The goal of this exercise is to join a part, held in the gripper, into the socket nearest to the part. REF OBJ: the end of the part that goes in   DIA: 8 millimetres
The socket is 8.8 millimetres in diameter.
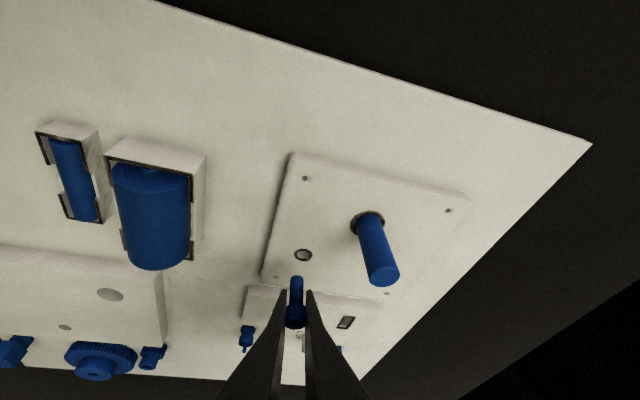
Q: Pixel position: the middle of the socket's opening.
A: [303, 255]
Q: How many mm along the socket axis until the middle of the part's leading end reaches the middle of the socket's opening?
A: 23.2 mm
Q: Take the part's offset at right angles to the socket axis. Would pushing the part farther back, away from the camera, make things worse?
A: No
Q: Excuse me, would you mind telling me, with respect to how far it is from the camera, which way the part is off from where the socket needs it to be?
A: Too near the camera
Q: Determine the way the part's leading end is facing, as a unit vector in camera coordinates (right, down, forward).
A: [-0.04, -0.58, 0.81]
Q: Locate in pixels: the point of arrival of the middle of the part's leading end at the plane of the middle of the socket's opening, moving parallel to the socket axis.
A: [298, 250]
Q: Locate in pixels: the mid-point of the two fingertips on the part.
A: [297, 298]
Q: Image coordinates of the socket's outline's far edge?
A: [303, 259]
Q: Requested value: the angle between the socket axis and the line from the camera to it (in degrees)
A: 49°
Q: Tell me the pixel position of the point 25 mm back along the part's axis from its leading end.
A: [295, 318]
